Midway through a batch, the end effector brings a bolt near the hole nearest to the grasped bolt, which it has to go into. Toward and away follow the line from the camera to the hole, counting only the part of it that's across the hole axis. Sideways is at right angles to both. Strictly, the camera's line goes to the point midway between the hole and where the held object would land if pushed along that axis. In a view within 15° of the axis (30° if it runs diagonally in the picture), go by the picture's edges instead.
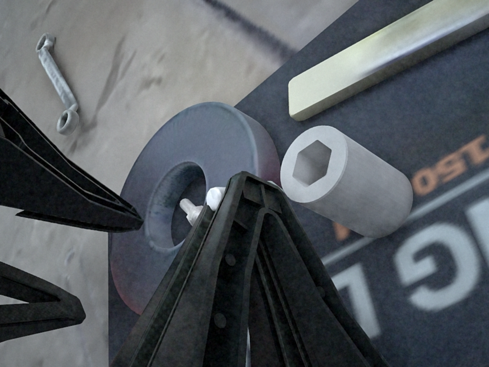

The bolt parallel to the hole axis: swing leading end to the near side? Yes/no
Yes
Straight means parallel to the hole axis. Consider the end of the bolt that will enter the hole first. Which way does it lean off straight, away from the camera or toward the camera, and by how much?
Away from the camera, 6.9°
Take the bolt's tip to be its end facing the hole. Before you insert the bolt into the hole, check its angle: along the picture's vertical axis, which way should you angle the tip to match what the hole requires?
Down
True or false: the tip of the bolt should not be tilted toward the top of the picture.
True
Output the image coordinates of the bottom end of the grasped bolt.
(274, 199)
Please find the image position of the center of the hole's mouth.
(311, 163)
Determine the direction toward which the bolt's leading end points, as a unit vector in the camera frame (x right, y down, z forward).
[0.73, 0.01, 0.68]
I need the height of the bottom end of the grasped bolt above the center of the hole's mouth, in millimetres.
10.7 mm
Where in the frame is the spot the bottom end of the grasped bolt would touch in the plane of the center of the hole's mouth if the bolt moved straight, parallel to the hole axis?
(299, 211)
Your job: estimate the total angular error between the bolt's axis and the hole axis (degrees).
18.6 degrees
